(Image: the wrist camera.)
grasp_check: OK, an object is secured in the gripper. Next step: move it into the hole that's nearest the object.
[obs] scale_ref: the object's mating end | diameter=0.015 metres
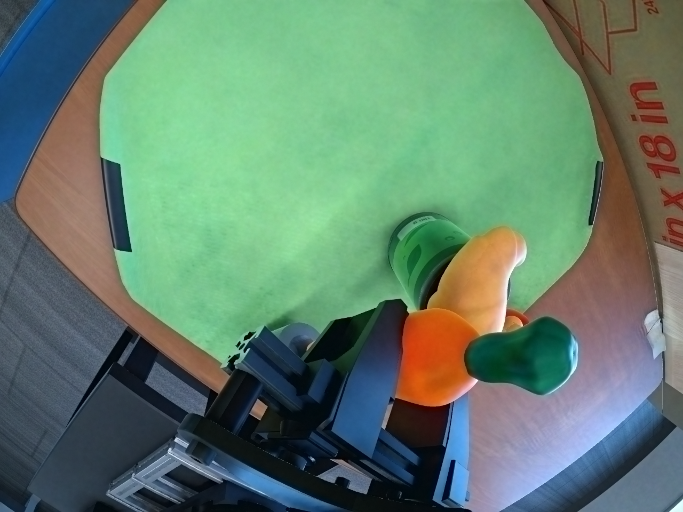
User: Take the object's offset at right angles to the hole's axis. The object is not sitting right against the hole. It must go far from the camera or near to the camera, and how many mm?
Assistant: Far from the camera, by 3.4 mm.
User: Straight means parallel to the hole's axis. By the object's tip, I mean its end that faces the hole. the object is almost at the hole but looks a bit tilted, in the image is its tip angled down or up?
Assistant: its tip is angled up.
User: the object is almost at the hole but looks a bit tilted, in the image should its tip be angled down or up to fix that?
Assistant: its tip should be angled down.
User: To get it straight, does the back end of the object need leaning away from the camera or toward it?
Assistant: Away from the camera
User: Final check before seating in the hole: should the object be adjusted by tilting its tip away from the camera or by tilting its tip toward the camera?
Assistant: It should be adjusted by tilting its tip 10° toward the camera.
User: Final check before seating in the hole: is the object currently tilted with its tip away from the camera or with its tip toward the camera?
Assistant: It is tilted with its tip 10° away from the camera.
